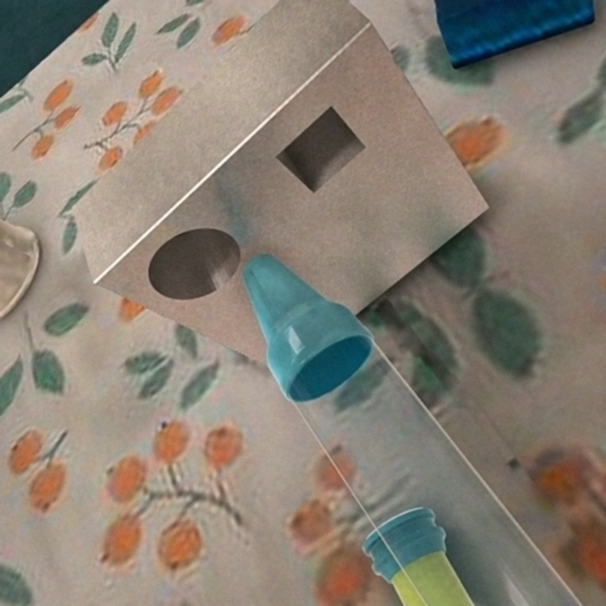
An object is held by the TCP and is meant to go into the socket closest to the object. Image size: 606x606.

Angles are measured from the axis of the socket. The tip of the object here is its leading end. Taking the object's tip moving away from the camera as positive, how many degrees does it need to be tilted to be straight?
6°

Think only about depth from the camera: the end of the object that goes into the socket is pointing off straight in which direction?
Toward the camera

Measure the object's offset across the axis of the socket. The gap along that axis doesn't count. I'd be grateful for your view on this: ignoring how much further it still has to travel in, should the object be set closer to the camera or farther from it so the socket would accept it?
closer

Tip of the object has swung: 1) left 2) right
1

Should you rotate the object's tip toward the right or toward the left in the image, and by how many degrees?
Toward the right, 7°

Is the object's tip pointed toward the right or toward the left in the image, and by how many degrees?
Toward the left, 7°

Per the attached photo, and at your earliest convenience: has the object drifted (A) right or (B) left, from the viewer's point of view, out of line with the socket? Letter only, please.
A

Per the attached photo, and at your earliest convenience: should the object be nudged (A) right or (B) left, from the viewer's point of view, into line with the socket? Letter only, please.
B

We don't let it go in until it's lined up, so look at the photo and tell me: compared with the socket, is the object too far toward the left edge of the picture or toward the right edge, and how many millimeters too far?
Toward the right edge, 18.3 mm
